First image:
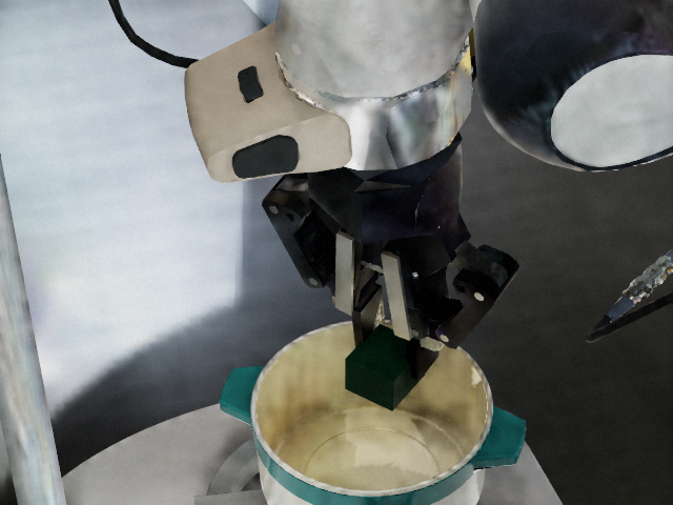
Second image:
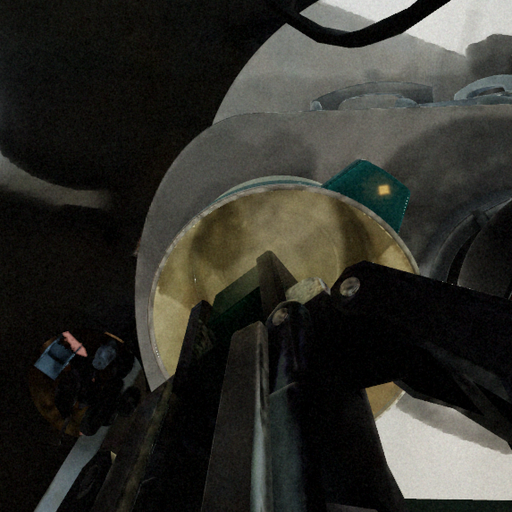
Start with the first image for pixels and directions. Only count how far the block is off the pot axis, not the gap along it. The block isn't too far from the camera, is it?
Yes, it is.
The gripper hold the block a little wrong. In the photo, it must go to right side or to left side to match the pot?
Left side
